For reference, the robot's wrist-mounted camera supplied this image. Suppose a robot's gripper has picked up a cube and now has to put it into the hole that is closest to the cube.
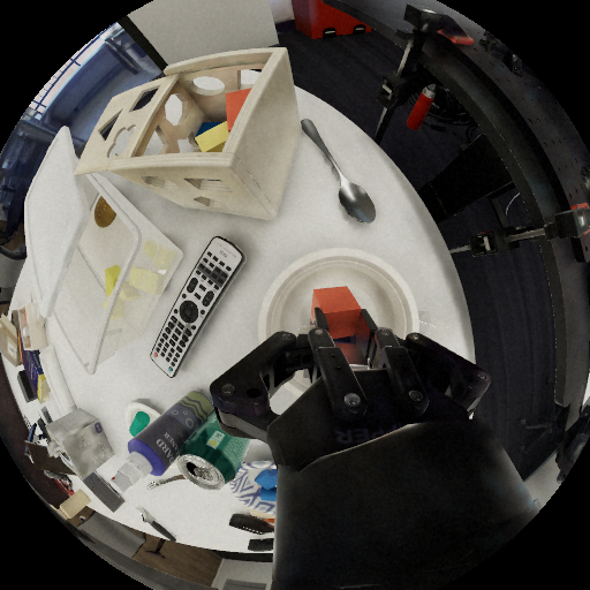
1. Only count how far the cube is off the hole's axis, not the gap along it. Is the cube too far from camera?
No
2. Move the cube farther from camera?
Yes
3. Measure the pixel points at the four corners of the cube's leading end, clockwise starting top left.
(310, 316), (341, 312), (353, 335), (319, 341)
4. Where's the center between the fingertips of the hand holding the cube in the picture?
(338, 318)
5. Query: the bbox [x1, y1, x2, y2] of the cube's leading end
[310, 312, 353, 341]
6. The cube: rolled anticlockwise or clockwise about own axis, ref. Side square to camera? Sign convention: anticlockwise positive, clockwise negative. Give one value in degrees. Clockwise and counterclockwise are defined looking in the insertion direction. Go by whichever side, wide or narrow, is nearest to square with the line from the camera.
25.7
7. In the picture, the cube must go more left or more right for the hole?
More right
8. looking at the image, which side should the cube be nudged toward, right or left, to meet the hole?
right
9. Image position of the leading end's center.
(331, 325)
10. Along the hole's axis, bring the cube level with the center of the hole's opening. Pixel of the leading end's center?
(330, 329)
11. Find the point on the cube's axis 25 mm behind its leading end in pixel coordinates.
(335, 302)
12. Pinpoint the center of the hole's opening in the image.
(335, 328)
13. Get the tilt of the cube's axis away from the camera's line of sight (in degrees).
46.9°
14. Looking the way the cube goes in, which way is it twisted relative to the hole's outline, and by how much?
Counterclockwise, 19.8°
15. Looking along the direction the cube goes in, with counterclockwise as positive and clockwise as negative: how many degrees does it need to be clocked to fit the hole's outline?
-19.8°
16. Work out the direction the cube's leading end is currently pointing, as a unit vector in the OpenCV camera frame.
[-0.02, 0.81, 0.59]
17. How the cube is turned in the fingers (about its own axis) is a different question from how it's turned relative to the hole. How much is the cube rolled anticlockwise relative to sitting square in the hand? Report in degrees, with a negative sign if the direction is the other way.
12.9
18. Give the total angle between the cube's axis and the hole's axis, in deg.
2.2°
